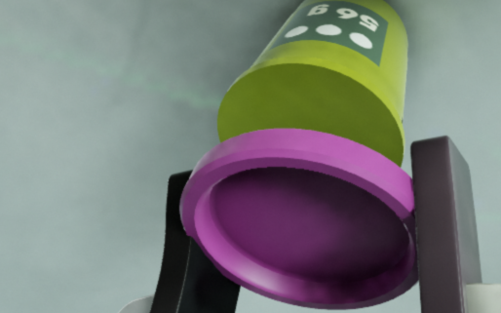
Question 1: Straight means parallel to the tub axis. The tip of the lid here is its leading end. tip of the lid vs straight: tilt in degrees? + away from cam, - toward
-4°

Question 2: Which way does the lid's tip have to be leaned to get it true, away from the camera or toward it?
Away

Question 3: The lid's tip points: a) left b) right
a

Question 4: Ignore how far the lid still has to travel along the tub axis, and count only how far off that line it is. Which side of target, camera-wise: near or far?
Near.

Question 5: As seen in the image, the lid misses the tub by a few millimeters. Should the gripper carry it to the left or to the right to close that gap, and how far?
To the left, 5.3 mm

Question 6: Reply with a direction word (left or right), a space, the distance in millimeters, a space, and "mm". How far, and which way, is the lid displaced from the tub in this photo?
right 5.3 mm
